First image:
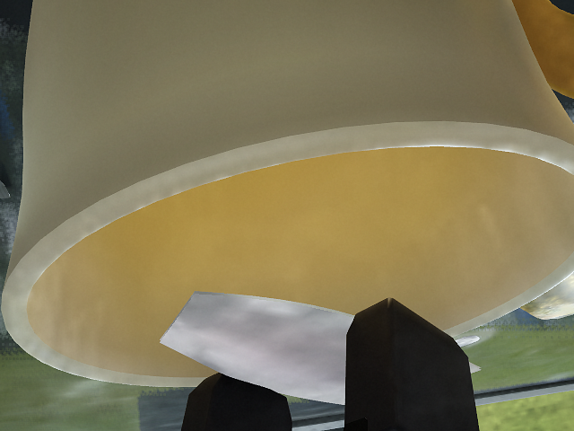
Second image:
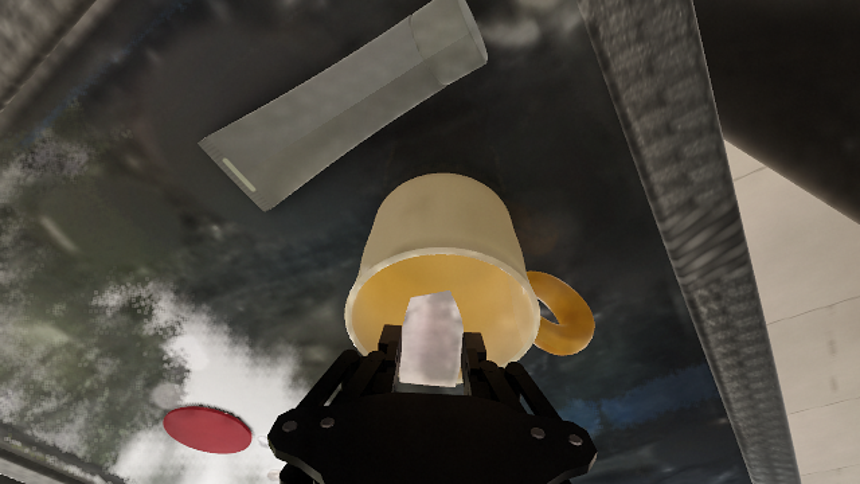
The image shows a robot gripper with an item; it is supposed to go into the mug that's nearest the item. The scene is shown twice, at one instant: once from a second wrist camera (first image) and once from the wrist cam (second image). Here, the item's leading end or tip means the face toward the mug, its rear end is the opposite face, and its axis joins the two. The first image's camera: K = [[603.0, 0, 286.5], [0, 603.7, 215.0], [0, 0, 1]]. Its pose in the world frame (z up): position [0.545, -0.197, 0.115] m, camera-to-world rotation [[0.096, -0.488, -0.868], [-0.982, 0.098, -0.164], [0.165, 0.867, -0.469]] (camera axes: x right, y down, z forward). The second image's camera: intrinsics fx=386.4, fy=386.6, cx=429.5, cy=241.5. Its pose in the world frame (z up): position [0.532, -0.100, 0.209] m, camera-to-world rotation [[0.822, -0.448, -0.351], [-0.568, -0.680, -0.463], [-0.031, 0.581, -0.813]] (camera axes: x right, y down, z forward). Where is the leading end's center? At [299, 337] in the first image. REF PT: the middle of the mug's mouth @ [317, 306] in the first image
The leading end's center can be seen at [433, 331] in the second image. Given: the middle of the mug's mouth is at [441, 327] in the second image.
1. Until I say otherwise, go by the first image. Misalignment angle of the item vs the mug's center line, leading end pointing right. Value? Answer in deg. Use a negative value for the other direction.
5
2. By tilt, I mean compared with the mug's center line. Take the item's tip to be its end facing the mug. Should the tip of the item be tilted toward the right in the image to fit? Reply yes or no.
no
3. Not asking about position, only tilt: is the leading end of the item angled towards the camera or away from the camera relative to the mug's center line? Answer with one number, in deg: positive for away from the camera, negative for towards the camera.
5
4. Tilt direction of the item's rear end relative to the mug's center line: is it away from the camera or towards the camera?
Towards
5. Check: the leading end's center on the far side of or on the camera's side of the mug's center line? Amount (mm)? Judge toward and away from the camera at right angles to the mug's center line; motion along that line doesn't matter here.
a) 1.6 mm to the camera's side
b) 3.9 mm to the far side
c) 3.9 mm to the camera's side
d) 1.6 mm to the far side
d
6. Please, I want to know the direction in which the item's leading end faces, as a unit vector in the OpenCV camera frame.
[-0.08, -0.84, 0.54]
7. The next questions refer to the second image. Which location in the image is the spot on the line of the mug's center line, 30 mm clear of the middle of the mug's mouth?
[441, 382]
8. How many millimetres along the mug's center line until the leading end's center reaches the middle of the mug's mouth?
4.0 mm
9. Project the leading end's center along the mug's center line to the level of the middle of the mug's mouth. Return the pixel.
[433, 324]
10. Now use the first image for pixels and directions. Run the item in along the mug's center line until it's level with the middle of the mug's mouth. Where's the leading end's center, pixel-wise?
[295, 314]
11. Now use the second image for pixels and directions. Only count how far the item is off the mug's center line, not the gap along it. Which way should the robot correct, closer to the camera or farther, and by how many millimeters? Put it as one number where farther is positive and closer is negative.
+1.5 mm
